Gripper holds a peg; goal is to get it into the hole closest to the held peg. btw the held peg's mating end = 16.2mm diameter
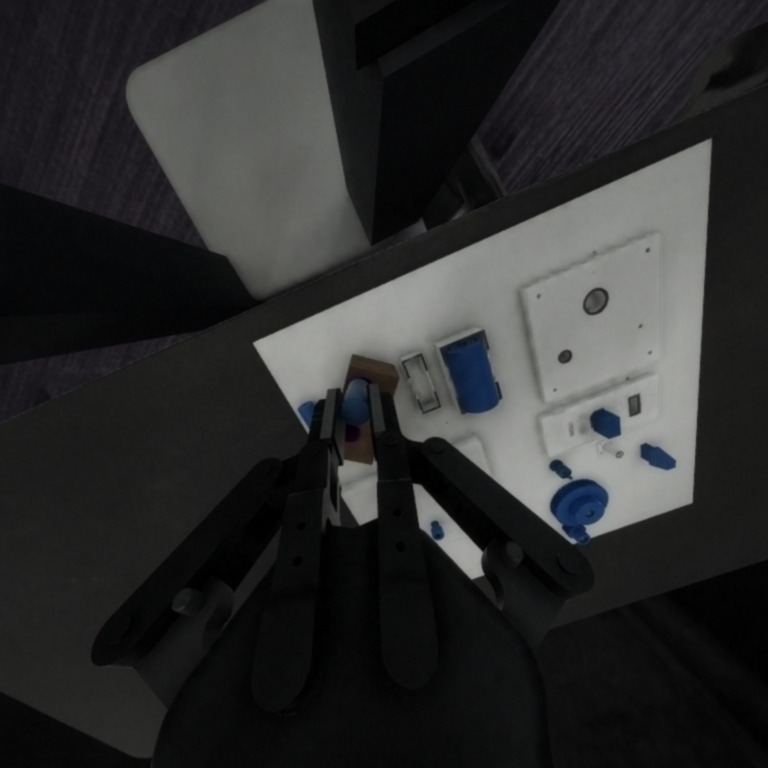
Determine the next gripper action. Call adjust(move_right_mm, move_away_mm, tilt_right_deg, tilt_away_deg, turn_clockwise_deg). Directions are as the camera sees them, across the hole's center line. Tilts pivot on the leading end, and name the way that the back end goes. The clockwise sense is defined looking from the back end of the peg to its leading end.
adjust(2.4, 0.5, 1, 6, 0)
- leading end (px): (359, 389)
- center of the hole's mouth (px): (362, 388)
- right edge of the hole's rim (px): (373, 388)
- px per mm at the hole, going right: 1.3
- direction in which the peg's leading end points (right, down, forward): [-0.06, -0.23, 0.97]
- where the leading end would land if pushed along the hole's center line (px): (359, 387)
